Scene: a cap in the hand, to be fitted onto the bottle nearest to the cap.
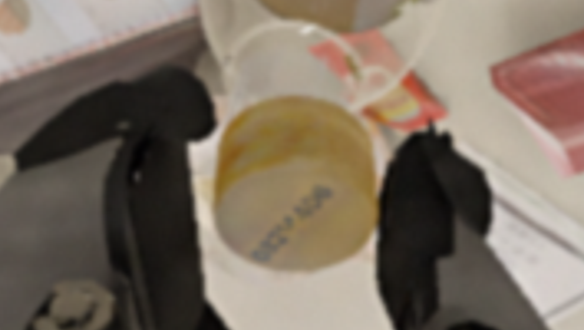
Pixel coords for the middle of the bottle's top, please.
(281, 135)
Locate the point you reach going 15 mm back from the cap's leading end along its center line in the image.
(295, 215)
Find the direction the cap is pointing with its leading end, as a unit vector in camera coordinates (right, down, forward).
[0.00, -0.71, 0.71]
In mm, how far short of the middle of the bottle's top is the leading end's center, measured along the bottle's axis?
4.5 mm
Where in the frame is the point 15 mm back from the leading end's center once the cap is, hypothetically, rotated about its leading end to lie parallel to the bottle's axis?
(280, 215)
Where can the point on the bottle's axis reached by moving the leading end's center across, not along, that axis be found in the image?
(277, 151)
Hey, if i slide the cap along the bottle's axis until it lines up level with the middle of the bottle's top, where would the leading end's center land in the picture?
(299, 139)
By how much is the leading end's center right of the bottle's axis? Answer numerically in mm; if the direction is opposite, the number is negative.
3.6
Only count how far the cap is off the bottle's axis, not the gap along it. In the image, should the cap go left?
Yes
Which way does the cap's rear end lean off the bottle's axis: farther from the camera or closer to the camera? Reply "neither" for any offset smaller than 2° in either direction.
closer
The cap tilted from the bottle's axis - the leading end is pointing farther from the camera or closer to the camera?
farther
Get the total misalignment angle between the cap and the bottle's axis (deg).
10°
